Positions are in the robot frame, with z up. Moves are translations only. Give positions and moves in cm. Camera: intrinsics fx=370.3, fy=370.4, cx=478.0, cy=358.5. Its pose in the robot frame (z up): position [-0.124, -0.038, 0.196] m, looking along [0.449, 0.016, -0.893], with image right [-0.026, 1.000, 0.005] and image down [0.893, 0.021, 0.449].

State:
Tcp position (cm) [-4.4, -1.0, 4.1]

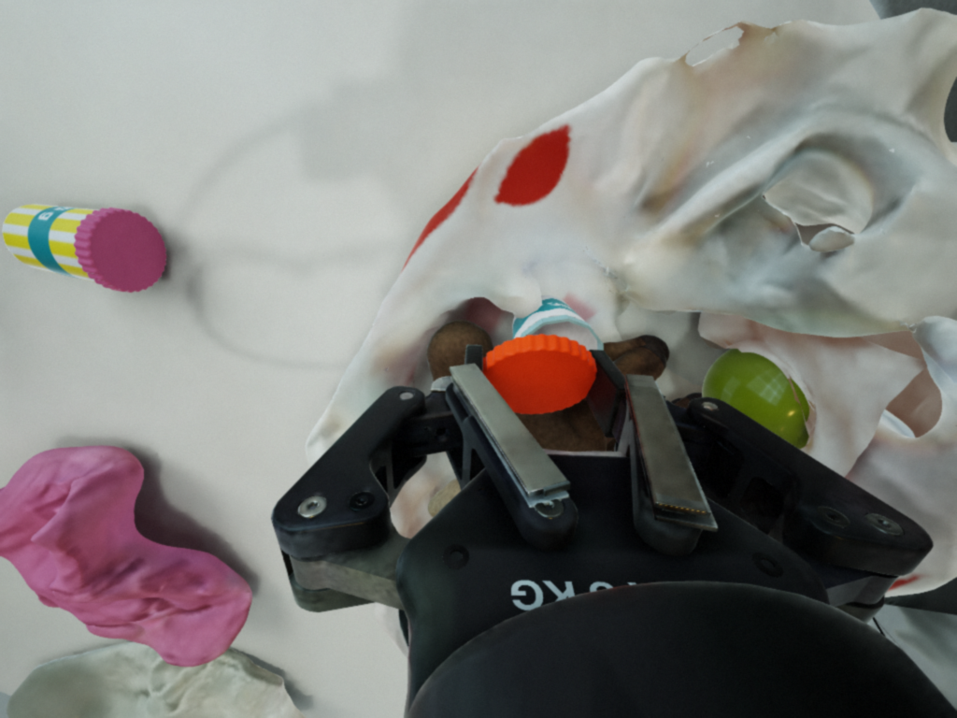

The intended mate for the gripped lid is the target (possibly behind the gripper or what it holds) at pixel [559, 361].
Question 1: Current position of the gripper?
[-4.4, -1.0, 4.1]
